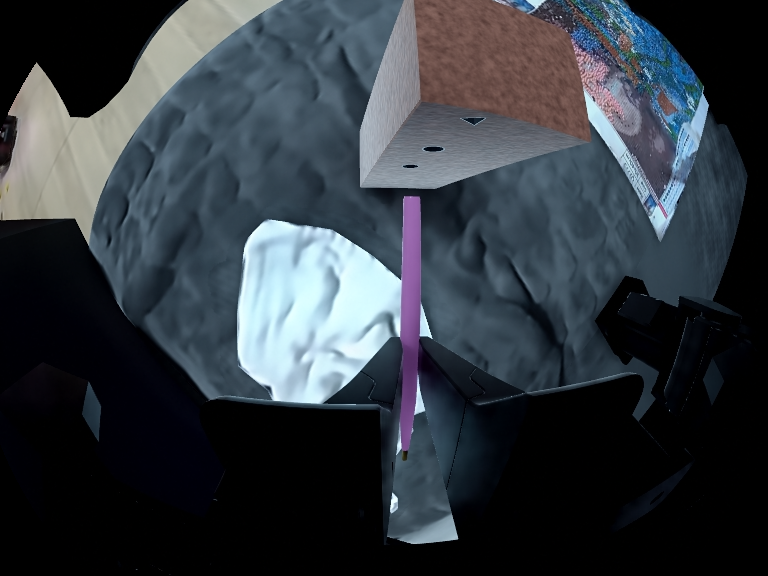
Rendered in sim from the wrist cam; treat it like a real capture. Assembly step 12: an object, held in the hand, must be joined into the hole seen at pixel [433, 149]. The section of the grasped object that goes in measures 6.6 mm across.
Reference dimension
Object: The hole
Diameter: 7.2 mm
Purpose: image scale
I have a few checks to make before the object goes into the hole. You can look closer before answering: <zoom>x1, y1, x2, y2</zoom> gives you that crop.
<zoom>300, 110, 510, 320</zoom>
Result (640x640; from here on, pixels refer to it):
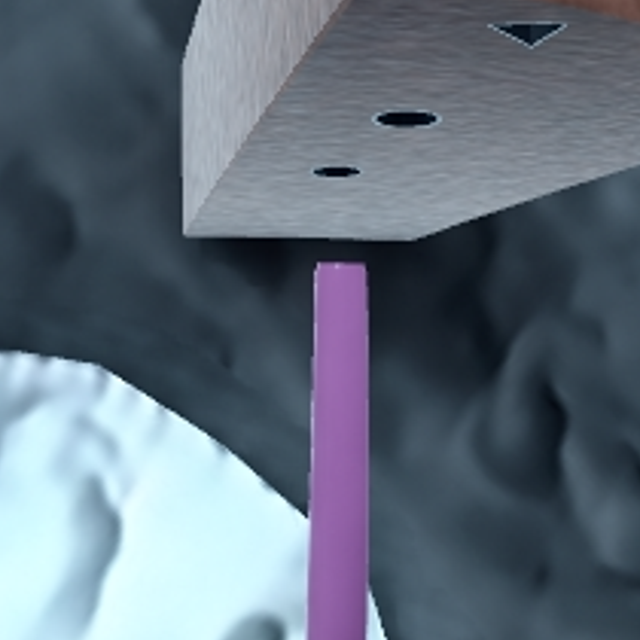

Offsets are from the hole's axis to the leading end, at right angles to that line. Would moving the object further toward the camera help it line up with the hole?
No

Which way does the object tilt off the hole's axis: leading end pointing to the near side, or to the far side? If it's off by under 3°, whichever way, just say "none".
Near side

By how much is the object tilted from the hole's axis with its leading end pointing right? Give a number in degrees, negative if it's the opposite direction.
1

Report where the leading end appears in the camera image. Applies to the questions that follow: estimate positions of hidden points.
[340, 263]

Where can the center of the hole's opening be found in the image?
[406, 119]

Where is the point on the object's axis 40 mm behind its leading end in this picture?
[336, 618]

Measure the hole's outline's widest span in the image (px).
62 px

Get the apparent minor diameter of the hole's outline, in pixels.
16 px

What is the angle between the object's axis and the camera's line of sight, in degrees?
90°

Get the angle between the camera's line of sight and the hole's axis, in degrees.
74°

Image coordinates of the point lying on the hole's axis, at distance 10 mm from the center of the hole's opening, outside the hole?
[409, 201]

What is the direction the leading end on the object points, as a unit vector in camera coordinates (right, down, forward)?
[-0.01, -0.95, -0.31]

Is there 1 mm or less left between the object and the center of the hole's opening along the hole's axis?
No

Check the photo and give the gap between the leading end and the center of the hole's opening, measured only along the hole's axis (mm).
18.1 mm

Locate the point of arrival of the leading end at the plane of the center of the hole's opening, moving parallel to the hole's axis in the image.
[337, 99]

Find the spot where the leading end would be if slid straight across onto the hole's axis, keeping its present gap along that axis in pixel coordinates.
[410, 271]
